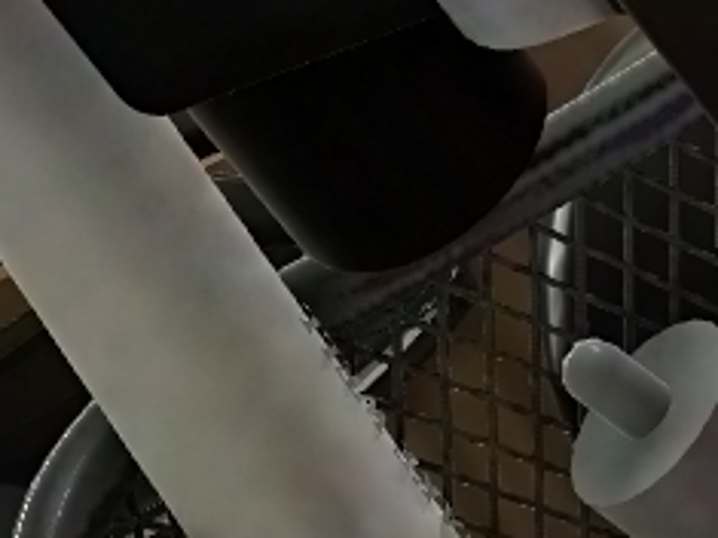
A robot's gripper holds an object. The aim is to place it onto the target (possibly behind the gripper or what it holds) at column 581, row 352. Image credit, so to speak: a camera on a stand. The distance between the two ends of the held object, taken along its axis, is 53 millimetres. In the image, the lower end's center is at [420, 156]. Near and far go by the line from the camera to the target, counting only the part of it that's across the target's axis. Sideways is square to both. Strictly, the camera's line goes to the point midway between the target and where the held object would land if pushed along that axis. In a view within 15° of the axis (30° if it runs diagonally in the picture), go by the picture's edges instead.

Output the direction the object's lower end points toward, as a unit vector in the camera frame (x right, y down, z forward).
[0.47, 0.62, 0.63]
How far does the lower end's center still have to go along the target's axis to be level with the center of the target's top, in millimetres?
23.5 mm
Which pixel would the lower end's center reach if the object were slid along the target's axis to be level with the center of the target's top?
[583, 413]
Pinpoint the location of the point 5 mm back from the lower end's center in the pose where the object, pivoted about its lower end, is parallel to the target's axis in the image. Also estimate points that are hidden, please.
[384, 99]
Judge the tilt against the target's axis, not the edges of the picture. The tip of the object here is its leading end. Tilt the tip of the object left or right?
Left
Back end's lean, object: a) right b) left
b
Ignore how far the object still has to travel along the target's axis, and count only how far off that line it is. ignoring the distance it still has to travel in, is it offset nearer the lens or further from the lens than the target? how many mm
nearer the lens, 5.6 mm
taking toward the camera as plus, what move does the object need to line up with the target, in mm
-5.6 mm
